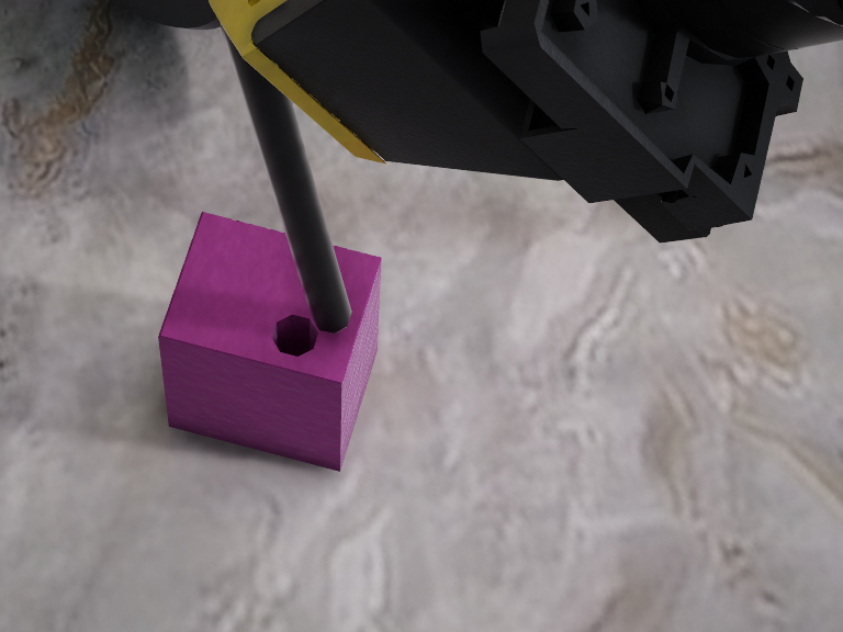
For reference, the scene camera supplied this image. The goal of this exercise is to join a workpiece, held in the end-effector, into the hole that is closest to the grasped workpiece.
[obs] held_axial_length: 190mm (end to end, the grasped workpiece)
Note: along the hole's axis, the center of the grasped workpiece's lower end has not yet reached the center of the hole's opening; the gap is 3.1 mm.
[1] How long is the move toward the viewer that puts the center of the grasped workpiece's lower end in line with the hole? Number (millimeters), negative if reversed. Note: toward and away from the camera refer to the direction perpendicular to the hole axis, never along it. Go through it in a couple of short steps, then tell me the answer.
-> Leading end at [333, 319], hole at [294, 335]
Gap along the axis ≈ 3.1 mm
Pushed straight in, it lands at [333, 325]
Its miss has a component of 9.3 px away from the viewer
Scale that way ≈ 4.19 px/mm
Offset = 9.3 / 4.19 = 2.2 mm
So: 2.2

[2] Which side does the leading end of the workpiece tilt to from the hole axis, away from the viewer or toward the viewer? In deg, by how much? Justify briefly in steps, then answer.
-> If it were straight, the workpiece would be seen about 26° from end-on
It's seen about 29° from end-on
Its back end leans 29 - 26 = 3° away from the viewer, so its leading end points toward the viewer
So: Toward, 3°

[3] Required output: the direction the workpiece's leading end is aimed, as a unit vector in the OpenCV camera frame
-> [0.11, 0.46, 0.88]

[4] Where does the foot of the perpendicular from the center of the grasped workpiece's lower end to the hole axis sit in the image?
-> [294, 329]

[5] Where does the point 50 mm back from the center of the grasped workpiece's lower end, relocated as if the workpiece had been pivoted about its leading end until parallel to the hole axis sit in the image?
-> [334, 209]
